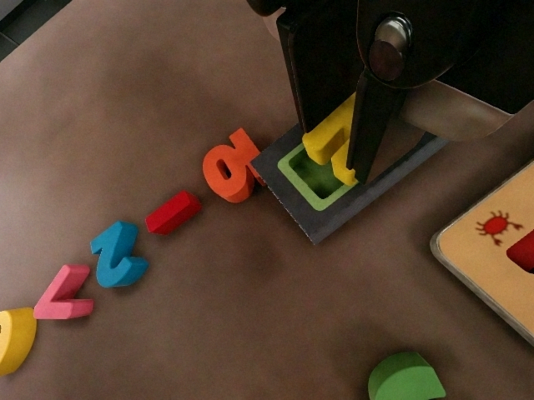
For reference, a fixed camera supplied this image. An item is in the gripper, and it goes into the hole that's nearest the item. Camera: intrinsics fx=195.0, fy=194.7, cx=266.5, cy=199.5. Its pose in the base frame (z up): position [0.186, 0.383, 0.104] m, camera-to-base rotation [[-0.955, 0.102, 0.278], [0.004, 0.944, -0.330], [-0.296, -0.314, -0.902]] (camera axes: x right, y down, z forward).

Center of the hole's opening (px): (335, 154)
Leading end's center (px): (357, 139)
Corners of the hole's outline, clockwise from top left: (286, 162), (347, 113), (392, 146), (322, 201)
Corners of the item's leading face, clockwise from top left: (362, 94), (417, 120), (350, 188), (306, 155)
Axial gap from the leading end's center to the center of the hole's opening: 4 mm
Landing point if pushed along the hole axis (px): (356, 144)
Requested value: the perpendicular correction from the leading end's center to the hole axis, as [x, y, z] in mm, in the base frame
[7.9, 3.0, 0.0]
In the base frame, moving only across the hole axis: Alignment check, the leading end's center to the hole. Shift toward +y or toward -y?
+y
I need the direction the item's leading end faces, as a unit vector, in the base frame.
[-0.08, -0.06, -0.99]
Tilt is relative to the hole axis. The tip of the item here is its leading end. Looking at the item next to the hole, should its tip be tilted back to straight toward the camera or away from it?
Its tip should be tilted back toward the camera.
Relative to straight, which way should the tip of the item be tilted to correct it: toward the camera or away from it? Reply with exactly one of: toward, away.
toward
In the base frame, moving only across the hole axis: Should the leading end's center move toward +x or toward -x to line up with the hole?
+x
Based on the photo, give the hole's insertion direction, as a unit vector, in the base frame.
[0.00, 0.00, -1.00]
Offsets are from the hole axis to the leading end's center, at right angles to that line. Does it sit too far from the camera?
Yes.
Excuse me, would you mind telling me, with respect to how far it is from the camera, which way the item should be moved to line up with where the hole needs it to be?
Nearer the camera
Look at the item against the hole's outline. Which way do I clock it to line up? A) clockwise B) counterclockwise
A
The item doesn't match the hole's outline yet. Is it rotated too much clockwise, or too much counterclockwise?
It's rotated too much counterclockwise.
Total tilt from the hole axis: 6 degrees
